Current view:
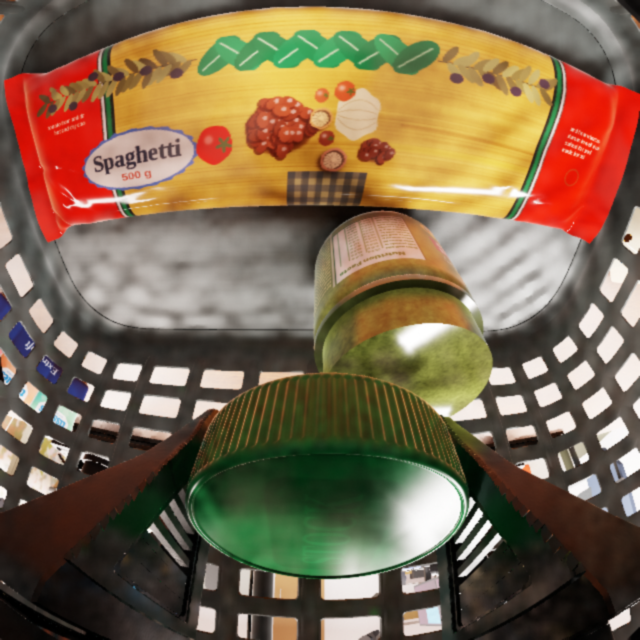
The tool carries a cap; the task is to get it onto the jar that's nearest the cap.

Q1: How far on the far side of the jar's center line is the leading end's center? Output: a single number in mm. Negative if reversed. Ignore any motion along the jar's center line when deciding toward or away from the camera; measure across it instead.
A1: -8.3
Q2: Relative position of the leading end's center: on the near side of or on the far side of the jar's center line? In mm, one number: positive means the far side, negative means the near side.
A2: -8.3
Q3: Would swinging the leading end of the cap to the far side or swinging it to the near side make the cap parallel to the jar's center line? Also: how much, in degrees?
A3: near side, 16°
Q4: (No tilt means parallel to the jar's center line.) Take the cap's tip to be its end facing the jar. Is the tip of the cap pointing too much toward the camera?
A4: No
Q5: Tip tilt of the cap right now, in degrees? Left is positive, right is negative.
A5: +2°
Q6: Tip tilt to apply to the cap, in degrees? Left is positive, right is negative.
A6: -2°
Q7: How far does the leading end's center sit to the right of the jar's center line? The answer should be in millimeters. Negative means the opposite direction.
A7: -27.8
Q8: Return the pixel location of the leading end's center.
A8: (327, 473)
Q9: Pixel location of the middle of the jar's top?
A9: (411, 389)
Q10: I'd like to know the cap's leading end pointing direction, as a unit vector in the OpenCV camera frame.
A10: [0.02, -0.42, 0.91]
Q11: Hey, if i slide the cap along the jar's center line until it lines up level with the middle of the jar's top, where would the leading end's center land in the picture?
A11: (326, 386)
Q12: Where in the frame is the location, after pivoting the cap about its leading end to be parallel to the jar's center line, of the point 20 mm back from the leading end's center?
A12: (327, 544)
